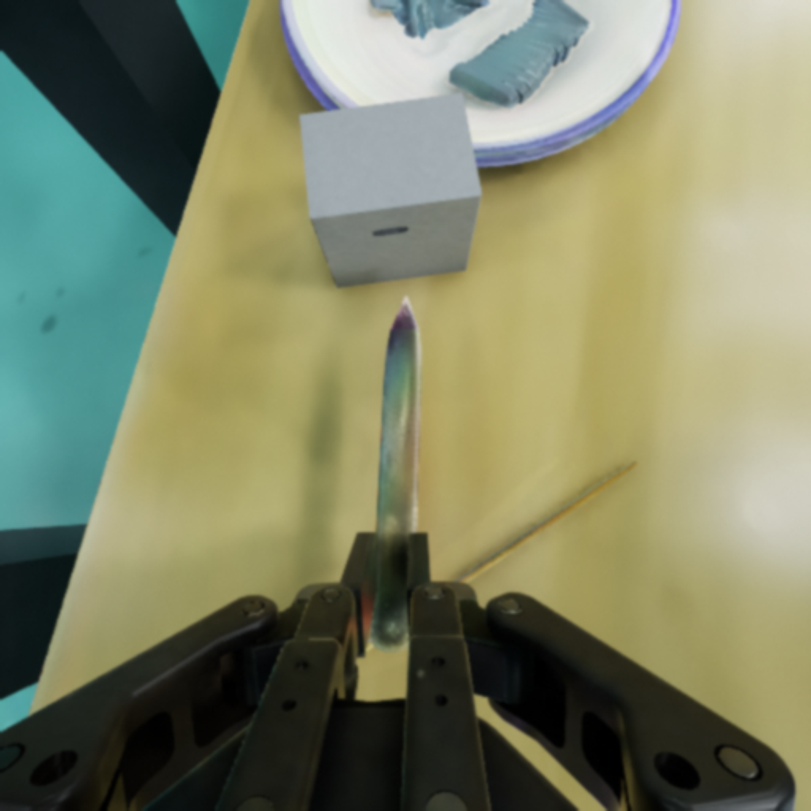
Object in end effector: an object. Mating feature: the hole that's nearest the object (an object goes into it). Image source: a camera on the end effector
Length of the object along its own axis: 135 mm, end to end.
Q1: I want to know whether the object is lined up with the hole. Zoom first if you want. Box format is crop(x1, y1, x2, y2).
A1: crop(250, 180, 510, 440)
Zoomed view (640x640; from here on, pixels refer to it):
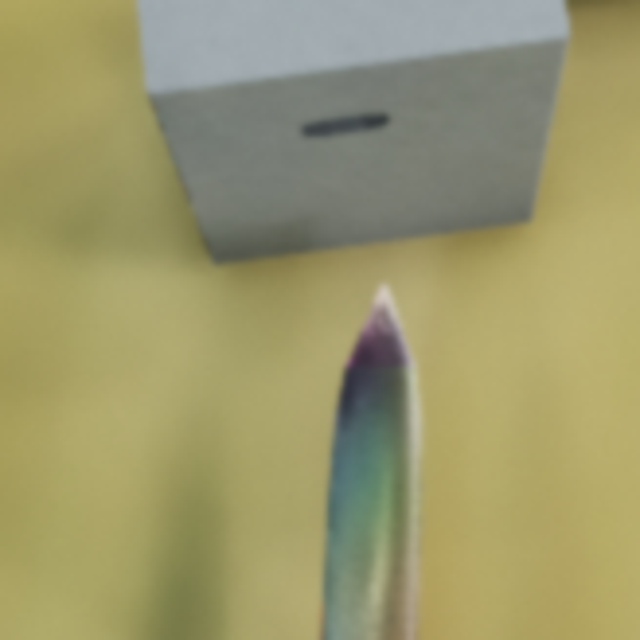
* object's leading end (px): [384, 284]

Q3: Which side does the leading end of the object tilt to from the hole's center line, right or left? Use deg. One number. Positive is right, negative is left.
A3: 10

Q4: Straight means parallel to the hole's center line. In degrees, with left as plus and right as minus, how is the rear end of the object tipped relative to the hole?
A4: +10°
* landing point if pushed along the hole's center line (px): [363, 136]
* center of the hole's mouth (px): [344, 125]

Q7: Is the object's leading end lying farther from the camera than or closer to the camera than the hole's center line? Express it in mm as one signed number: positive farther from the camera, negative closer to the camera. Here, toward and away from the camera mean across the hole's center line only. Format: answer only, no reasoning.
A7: 3.8

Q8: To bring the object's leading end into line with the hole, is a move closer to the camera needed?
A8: yes
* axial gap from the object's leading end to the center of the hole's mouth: 28.0 mm
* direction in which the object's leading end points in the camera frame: [0.04, -0.97, 0.22]

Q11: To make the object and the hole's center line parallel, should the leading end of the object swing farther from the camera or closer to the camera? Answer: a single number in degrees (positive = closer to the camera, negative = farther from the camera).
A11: 1

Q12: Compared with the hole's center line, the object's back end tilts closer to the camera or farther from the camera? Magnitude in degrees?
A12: 1 deg closer
